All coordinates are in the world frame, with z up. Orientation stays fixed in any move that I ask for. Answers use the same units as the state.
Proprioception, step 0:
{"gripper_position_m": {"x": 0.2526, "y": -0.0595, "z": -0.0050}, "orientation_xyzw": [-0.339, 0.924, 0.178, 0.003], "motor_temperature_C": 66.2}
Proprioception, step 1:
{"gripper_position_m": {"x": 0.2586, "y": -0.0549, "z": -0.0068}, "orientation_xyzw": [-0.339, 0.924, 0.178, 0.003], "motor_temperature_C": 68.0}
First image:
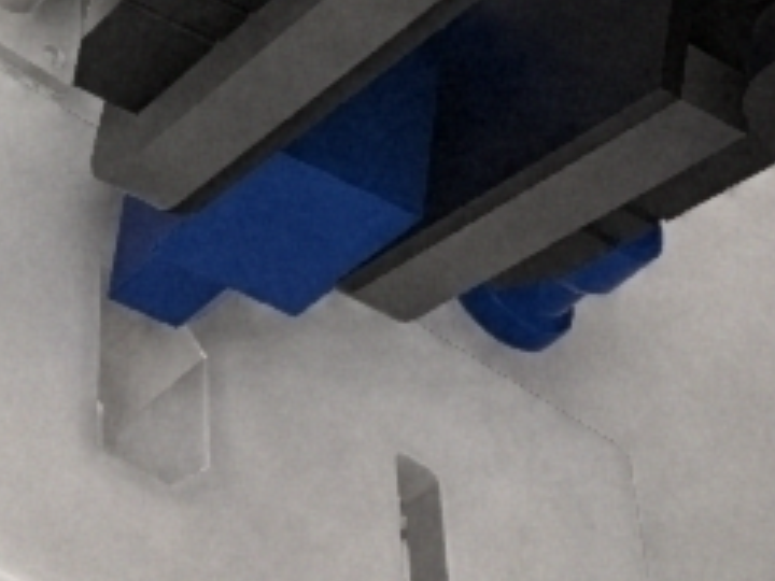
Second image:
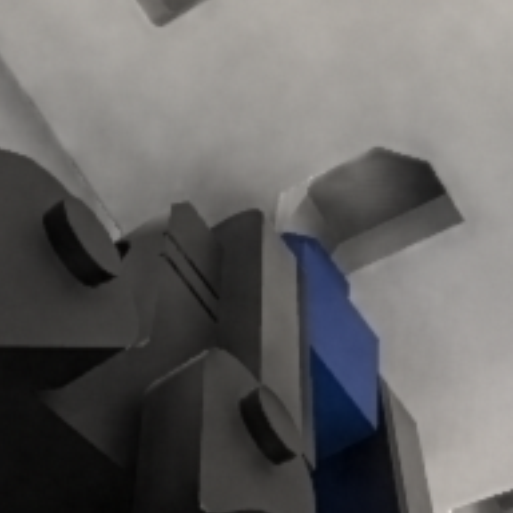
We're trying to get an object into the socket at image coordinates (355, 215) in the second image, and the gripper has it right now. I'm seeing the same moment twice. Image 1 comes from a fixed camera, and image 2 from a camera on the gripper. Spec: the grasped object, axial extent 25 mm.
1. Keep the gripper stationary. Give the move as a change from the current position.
{"x": 0.0000, "y": 0.0000, "z": 0.0000}
